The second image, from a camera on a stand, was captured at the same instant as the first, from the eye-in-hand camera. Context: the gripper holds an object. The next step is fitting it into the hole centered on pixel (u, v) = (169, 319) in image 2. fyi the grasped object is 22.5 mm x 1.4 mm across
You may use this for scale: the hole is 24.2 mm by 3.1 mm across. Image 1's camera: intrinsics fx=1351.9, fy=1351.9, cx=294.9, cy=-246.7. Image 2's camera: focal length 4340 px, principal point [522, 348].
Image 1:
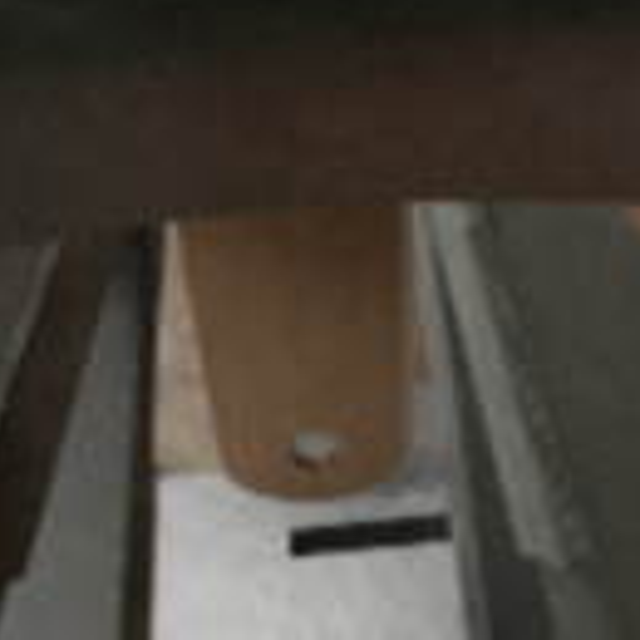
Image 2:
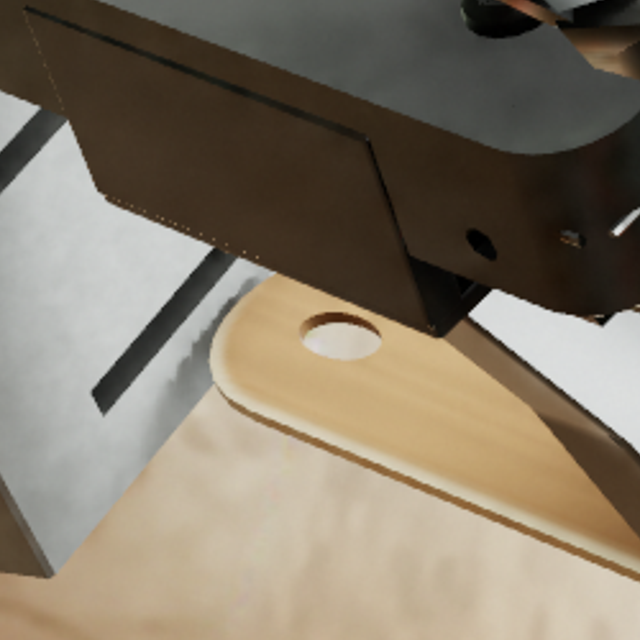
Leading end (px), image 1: [320, 496]
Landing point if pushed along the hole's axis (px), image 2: [232, 301]
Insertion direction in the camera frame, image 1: [0.23, 0.69, 0.69]
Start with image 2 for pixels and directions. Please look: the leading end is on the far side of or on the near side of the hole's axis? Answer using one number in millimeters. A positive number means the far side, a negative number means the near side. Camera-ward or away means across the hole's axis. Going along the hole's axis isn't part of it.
8.6
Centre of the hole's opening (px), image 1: [387, 533]
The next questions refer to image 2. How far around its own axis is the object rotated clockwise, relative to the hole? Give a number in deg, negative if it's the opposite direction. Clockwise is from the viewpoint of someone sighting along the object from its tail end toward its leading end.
-1
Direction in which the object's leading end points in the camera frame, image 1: [0.05, 0.79, 0.62]
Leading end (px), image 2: [244, 302]
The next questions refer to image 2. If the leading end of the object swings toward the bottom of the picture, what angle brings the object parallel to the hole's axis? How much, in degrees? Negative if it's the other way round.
12
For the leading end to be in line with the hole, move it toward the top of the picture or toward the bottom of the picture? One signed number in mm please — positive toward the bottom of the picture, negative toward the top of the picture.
2.1
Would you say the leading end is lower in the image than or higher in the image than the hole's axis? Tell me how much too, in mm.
2.1 mm higher
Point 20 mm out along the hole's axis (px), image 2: [336, 334]
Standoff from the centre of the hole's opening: 1.5 mm
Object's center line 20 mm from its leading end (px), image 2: [396, 362]
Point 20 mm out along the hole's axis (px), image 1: [353, 480]
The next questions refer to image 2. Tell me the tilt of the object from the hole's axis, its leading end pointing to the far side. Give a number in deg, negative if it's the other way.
3
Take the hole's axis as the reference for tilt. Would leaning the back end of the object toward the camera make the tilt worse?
Yes
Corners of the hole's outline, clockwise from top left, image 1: [289, 529], [486, 508], [490, 537], [289, 557]
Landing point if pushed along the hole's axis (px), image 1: [323, 500]
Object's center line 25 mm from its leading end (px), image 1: [311, 394]
